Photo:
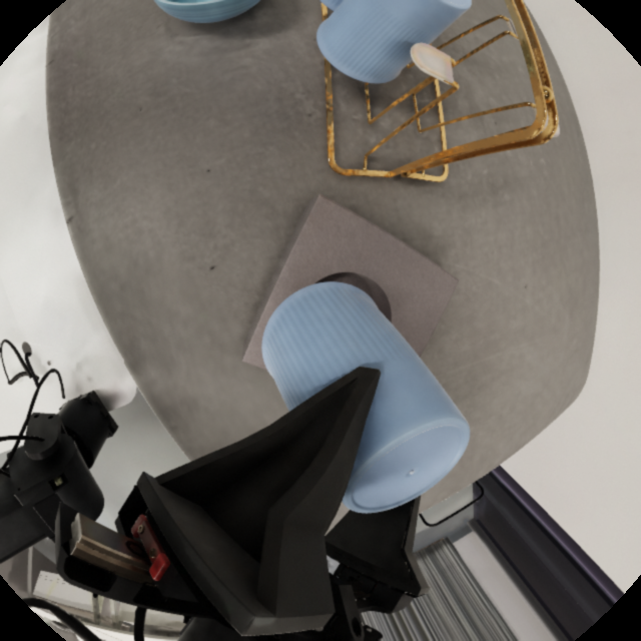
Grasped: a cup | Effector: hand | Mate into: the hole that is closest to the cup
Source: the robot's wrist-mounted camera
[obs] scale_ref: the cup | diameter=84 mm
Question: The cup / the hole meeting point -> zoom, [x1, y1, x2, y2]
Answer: [130, 240, 410, 520]
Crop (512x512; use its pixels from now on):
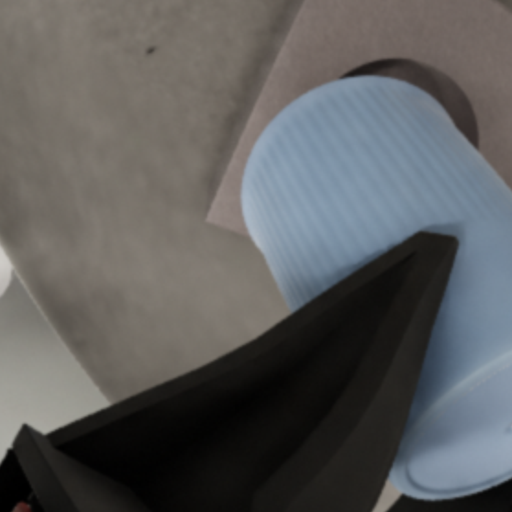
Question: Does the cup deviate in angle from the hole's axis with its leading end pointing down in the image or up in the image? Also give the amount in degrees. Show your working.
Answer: Leading end at (357, 187)
50 mm back along its center line: (411, 269)
If it were straight, that would be at (400, 251)
The difference has a component of 20.1 px down in the image
At about 3.1 px/mm, that's 20.1 / 3.1 = 6.5 mm
Its rear end leans asin(6.5 / 50) = 7° that way, so its leading end points up in the image
Answer: 7 deg up
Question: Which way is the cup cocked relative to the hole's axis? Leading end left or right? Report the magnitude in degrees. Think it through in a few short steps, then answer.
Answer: Leading end at (357, 187)
50 mm back along its center line: (411, 269)
If it were straight, that would be at (400, 251)
The difference has a component of 12.3 px right
At about 3.42 px/mm, that's 12.3 / 3.42 = 3.6 mm
Its rear end leans asin(3.6 / 50) = 4° that way, so its leading end points left
Answer: 4 deg left
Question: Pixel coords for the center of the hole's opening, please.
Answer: (393, 153)
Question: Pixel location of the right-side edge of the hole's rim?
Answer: (478, 147)
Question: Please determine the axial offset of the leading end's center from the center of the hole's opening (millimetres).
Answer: 40.4
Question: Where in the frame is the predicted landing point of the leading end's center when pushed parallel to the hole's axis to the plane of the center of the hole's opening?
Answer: (335, 154)
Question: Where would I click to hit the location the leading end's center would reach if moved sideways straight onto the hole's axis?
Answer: (425, 185)
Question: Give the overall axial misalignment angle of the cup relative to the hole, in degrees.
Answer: 9
